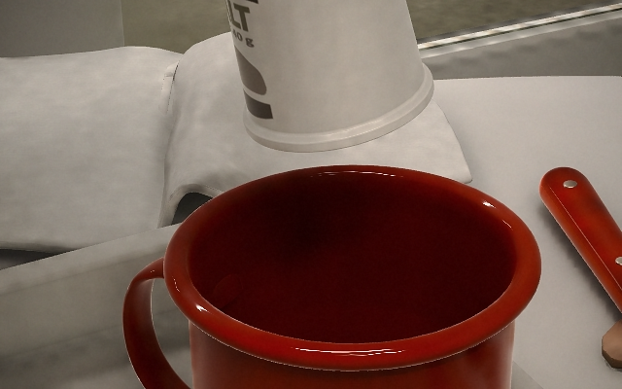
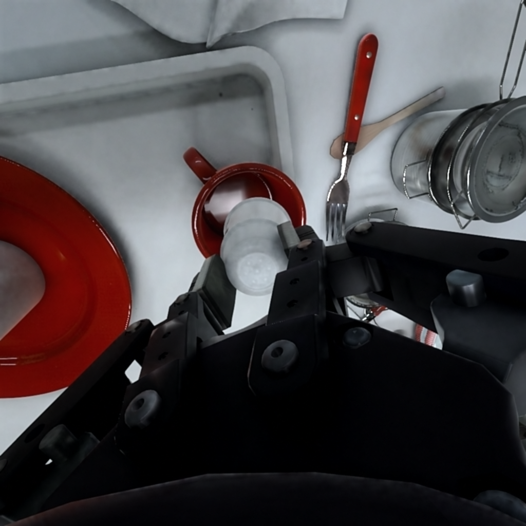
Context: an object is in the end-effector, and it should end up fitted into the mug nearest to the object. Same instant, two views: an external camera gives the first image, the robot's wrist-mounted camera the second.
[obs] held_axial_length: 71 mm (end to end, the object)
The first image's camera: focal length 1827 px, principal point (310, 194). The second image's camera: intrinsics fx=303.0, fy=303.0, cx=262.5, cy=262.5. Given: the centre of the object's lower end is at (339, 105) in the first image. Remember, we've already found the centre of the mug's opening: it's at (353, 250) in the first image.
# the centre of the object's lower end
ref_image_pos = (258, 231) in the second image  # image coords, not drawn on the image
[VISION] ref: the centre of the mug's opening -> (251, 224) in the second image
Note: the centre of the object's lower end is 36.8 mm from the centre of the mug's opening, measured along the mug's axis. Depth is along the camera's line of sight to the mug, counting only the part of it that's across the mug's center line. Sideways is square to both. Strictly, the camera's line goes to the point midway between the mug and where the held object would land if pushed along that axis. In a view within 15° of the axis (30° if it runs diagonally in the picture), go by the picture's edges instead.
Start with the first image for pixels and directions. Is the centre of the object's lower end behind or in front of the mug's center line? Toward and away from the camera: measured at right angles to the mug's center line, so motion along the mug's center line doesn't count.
behind

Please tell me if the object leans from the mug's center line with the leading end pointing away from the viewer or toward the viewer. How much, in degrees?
0°

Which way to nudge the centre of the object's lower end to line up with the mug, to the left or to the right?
right

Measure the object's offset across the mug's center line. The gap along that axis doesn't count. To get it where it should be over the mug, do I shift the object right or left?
right

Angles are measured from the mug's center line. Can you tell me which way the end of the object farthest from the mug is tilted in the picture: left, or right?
Left

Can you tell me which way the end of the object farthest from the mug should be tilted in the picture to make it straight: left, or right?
Right
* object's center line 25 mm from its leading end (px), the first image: (316, 9)
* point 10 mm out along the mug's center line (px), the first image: (352, 214)
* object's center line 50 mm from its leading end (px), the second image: (257, 256)
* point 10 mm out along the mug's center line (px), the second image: (253, 228)
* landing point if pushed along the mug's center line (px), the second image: (250, 217)
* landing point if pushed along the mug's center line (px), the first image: (343, 240)

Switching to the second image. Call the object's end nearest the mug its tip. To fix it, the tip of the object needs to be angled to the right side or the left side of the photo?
It needs to be angled to the left side.

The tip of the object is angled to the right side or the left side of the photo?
It is angled to the right side.
